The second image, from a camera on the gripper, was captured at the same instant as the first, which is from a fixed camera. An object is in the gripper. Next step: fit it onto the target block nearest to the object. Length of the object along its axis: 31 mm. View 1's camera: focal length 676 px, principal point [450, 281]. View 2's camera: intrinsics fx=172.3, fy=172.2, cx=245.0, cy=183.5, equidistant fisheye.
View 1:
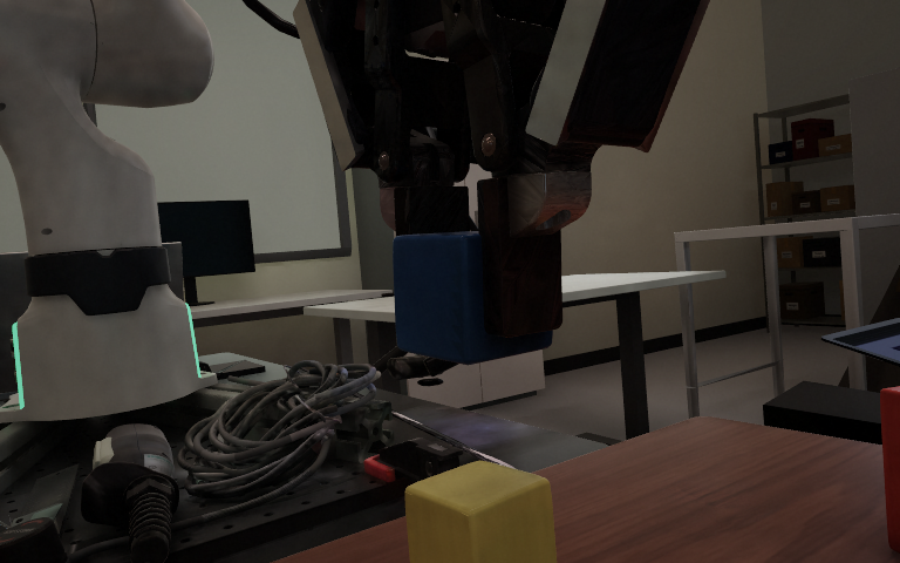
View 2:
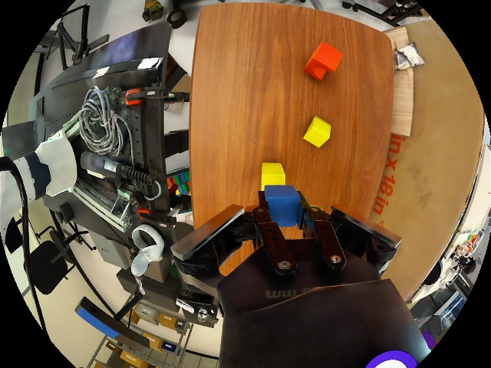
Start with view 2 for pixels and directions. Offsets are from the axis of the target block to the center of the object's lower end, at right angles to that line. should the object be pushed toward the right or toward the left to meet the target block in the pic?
toward the left
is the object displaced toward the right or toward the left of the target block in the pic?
toward the right
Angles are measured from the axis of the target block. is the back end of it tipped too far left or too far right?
right
